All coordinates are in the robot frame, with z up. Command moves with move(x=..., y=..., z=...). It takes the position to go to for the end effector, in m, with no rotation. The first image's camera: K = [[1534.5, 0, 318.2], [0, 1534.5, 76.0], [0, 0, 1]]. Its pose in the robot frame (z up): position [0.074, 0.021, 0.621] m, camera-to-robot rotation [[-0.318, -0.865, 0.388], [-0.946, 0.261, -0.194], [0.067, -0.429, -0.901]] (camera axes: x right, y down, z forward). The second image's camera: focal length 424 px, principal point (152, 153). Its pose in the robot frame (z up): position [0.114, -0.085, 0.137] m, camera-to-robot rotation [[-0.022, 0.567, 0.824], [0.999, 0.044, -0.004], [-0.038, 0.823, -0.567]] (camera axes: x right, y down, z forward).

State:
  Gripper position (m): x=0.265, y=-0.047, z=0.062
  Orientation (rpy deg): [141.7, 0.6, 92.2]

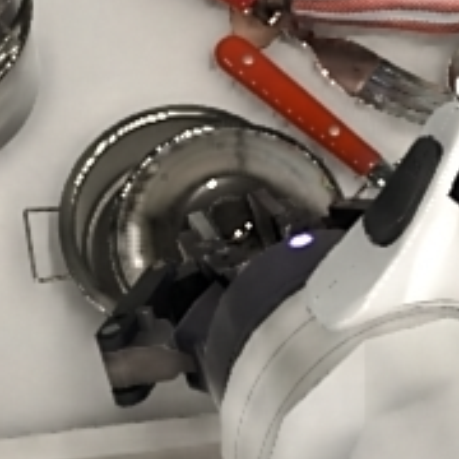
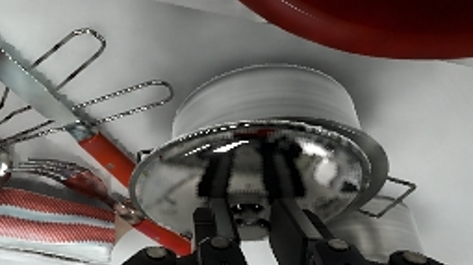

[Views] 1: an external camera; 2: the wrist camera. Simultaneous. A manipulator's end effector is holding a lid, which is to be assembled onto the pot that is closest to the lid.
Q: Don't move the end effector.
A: move(x=0.265, y=-0.047, z=0.062)

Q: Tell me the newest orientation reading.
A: [141.7, 0.6, 92.2]
